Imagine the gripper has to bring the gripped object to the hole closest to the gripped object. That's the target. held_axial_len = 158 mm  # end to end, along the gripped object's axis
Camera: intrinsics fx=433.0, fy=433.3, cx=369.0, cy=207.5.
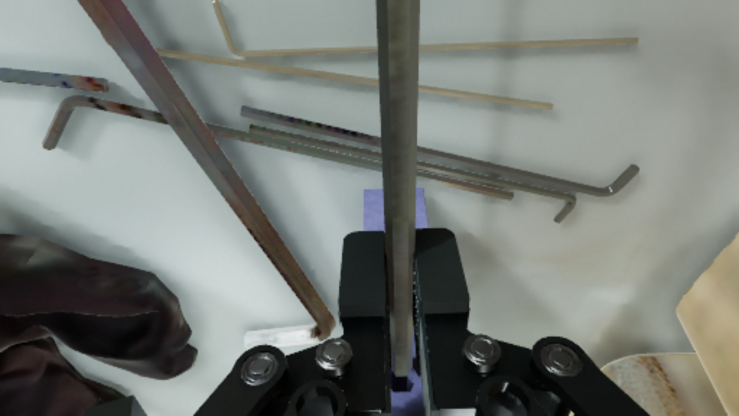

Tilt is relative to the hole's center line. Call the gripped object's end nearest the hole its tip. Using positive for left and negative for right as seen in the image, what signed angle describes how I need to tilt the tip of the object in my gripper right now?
2°

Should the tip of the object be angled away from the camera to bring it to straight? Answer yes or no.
yes
